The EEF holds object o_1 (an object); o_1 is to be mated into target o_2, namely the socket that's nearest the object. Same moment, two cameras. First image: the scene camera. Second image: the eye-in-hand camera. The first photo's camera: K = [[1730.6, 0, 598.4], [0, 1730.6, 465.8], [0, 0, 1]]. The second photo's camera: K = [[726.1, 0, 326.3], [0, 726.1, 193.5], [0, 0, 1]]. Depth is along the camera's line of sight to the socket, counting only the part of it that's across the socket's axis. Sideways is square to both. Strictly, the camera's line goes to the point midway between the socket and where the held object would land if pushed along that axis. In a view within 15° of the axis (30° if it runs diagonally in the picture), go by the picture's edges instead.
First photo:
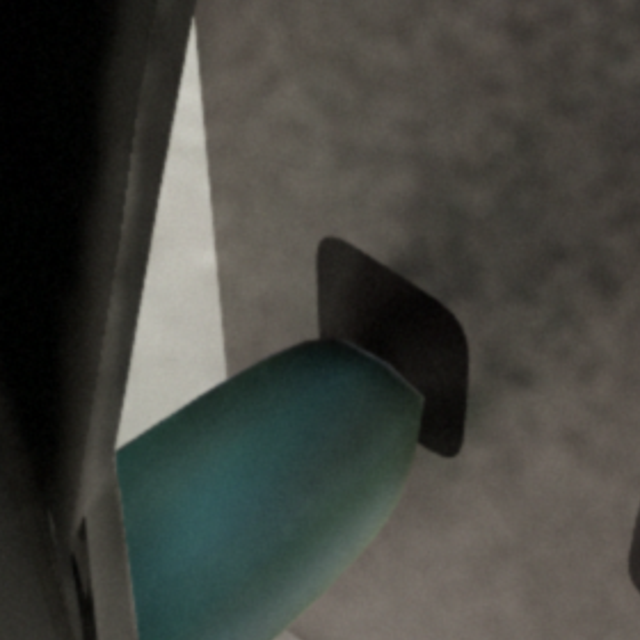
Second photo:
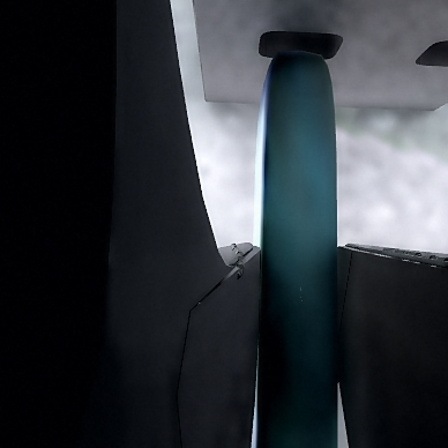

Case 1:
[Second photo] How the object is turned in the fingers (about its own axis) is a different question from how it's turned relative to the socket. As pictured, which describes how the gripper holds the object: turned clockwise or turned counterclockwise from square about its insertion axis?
It's held turned clockwise from square.
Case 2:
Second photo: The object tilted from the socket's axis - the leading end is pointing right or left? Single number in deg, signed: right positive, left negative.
0
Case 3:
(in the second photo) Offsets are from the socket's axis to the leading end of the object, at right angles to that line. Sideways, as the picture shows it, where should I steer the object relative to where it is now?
Further right
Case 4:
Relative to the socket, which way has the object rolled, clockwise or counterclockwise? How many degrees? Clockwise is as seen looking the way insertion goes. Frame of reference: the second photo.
4 degrees clockwise
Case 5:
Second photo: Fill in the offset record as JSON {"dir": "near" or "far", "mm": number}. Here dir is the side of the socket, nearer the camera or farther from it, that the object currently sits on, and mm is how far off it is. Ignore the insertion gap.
{"dir": "far", "mm": 5.9}
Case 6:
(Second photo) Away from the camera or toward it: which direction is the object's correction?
Toward the camera.
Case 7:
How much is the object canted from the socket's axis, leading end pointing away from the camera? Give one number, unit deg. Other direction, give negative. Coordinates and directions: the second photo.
+10
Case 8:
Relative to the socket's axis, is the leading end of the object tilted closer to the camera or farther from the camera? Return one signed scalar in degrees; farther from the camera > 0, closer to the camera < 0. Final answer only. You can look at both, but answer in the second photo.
+10
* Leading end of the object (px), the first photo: (383, 405)
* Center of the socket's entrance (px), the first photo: (390, 351)
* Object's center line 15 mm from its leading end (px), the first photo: (242, 515)
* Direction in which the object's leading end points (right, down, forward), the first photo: [0.56, -0.52, 0.64]
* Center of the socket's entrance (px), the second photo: (299, 46)
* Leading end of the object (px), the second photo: (295, 58)
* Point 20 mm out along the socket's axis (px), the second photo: (297, 163)
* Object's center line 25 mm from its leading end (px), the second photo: (294, 195)
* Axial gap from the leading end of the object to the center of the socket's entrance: 0.6 mm
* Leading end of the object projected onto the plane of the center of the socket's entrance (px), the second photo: (295, 55)
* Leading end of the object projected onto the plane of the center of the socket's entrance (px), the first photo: (388, 400)
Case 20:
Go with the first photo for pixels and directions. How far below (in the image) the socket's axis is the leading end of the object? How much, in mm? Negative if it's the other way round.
+2.4
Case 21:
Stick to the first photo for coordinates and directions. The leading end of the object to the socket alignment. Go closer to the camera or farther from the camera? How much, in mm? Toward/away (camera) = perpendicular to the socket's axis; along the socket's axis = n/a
5.4 mm closer
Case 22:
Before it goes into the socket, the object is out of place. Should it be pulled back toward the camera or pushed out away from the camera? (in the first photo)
Pulled back
